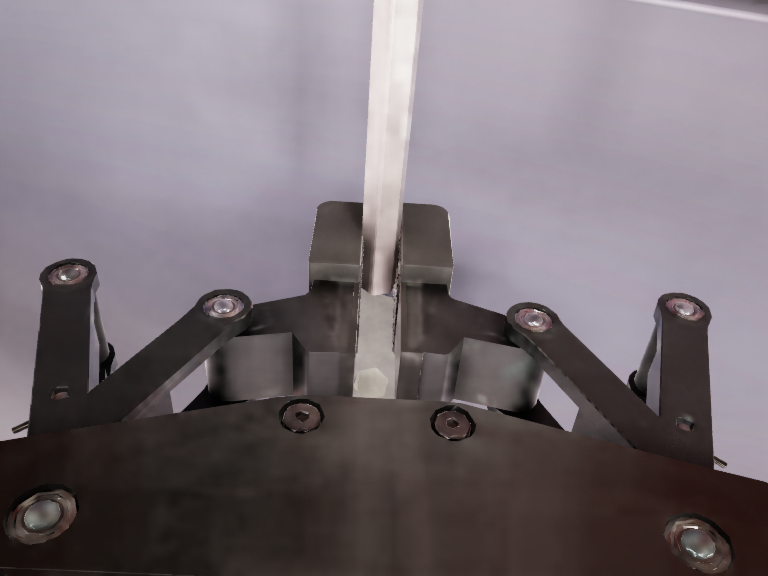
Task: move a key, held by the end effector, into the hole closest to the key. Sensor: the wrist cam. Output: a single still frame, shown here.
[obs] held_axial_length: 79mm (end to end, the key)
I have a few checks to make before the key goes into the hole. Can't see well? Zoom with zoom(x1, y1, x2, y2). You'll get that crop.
zoom(210, 110, 610, 510)
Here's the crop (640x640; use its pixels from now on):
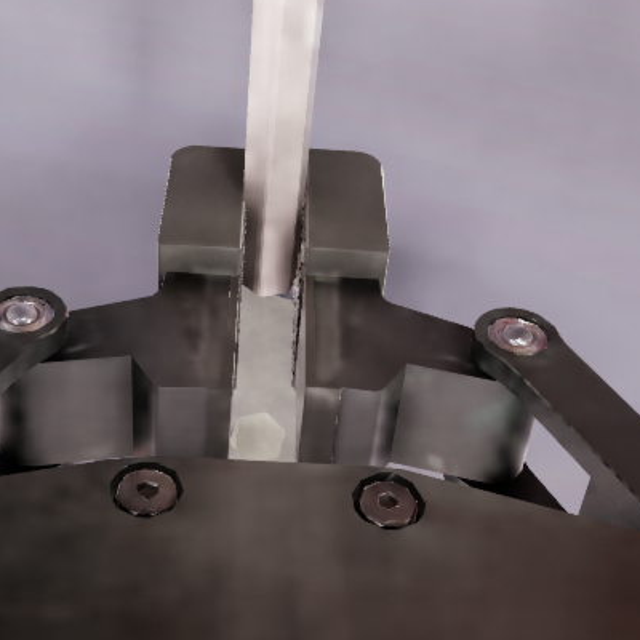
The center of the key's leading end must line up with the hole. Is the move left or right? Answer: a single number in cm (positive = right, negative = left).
0.0
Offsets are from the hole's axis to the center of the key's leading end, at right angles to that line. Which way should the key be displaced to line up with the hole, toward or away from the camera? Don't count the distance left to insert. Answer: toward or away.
toward
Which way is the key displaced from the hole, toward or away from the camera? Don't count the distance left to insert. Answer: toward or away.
away
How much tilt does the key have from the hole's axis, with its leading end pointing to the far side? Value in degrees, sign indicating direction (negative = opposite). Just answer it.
-16
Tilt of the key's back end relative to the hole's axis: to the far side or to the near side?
far side
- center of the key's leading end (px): (267, 279)
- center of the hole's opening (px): (257, 437)
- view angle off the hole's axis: 22°
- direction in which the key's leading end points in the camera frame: [-0.06, 0.71, 0.70]
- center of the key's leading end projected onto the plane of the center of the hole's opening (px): (257, 409)
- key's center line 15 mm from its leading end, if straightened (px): (274, 198)
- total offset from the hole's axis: 0.4 cm
